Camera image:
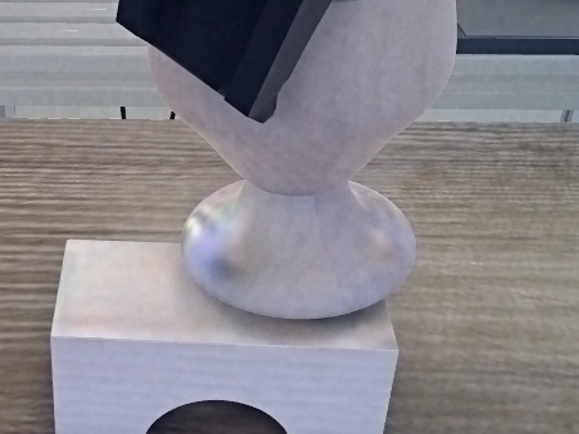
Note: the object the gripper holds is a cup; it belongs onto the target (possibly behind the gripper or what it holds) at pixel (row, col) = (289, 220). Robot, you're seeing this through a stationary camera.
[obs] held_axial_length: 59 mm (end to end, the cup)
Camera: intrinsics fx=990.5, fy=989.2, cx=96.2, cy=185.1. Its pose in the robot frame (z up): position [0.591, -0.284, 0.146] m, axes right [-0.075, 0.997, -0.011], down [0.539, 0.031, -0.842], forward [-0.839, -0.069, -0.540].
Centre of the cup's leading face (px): [295, 251]
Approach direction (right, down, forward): [0.01, 0.84, 0.54]
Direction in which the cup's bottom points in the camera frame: [0.09, 0.86, 0.51]
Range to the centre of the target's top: 18.8 cm
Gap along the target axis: 3.9 mm
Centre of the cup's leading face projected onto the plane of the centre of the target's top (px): [293, 267]
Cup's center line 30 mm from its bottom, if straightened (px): [312, 112]

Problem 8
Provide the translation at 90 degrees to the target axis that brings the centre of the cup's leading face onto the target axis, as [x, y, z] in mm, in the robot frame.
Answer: [7.6, -14.3, 0.0]

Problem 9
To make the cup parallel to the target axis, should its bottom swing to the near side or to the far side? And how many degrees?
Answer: Far side, 1°

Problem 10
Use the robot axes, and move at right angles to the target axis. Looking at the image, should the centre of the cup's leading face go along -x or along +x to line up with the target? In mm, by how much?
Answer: +x, 7.6 mm

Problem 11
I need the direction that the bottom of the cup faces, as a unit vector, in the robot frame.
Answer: [0.03, 0.09, -1.00]

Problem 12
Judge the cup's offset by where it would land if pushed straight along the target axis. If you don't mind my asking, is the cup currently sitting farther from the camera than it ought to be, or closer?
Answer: farther

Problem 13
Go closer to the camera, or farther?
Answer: Closer.

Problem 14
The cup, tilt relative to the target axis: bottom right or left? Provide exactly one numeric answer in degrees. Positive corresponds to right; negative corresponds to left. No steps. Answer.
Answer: 5

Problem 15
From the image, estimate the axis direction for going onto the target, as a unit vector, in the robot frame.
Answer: [0.00, 0.00, -1.00]
